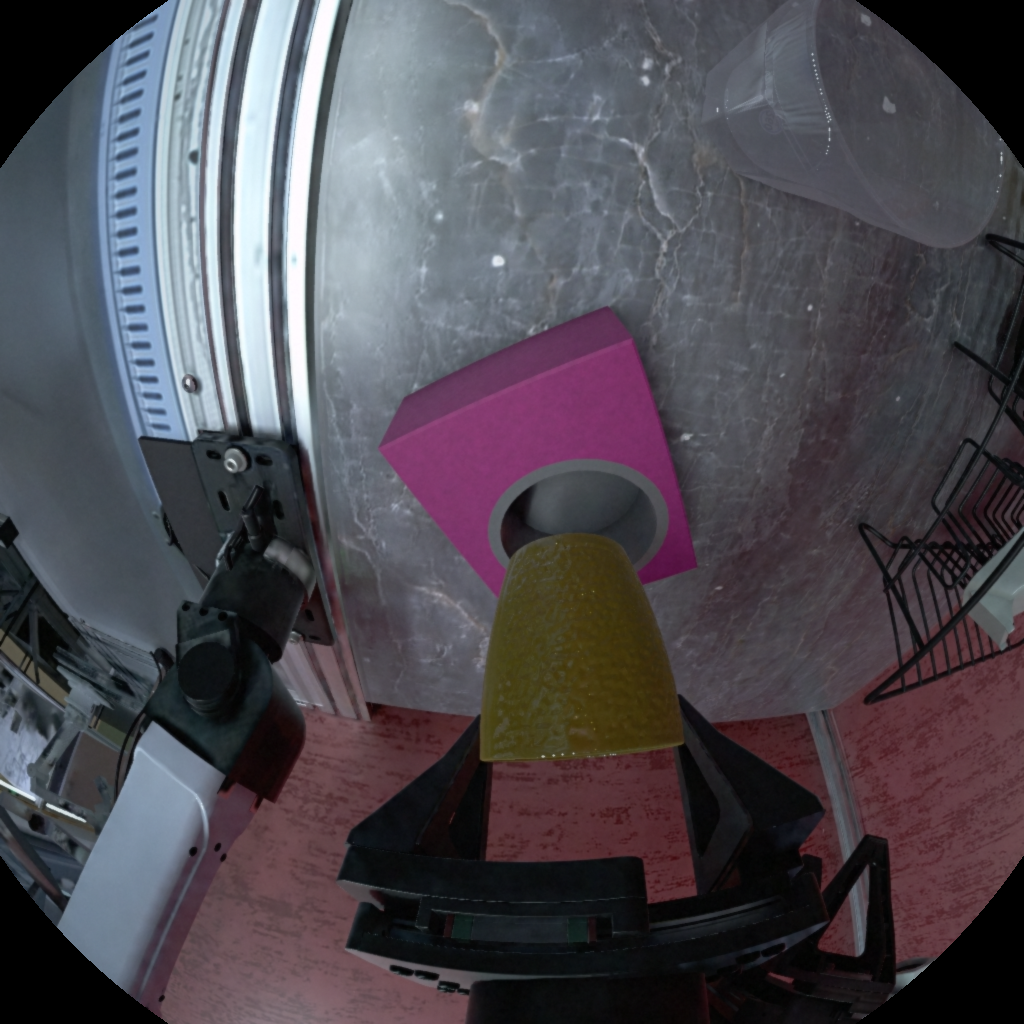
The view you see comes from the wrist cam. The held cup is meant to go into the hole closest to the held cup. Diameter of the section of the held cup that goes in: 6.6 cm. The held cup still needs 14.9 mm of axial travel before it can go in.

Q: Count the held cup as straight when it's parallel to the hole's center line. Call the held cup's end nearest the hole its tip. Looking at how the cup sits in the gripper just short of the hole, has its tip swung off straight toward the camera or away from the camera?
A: Its tip has swung 15° toward the camera.
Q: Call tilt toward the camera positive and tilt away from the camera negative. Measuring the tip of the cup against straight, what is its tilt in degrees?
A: +15°
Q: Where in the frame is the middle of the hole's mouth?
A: (579, 535)
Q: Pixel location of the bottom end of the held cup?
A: (567, 562)
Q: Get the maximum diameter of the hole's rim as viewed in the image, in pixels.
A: 157 px
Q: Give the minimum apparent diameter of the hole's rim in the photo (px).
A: 113 px
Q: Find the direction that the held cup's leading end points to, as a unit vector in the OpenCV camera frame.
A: [-0.02, -0.82, 0.57]
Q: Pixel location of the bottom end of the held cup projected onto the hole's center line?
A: (582, 559)
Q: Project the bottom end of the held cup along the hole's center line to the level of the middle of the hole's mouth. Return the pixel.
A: (565, 537)
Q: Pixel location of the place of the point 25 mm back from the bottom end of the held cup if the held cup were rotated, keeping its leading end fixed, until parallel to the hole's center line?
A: (571, 610)
